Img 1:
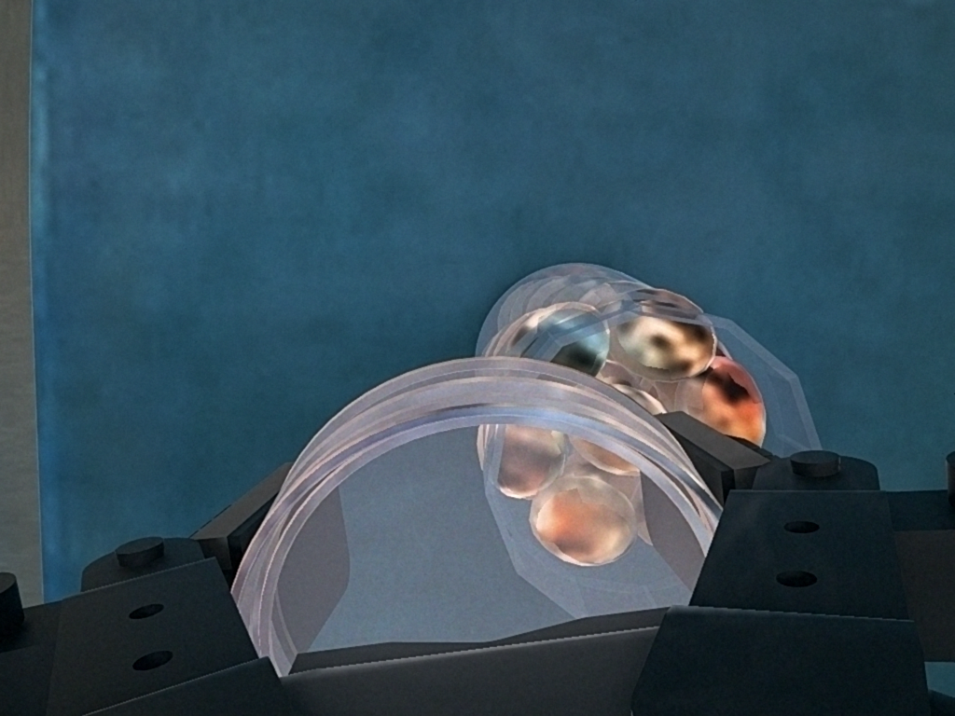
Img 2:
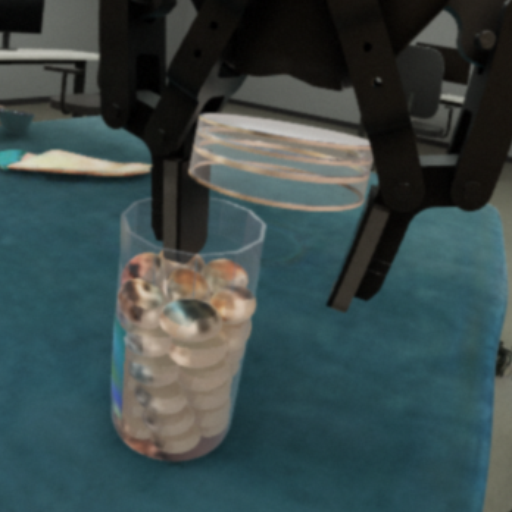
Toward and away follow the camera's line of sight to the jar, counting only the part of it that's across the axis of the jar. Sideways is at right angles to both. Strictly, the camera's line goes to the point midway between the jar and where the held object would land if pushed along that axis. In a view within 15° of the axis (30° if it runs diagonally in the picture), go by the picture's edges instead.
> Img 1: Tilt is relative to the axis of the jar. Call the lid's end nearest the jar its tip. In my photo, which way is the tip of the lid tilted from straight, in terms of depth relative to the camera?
Toward the camera

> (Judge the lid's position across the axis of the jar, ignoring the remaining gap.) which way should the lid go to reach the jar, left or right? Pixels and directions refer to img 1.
right
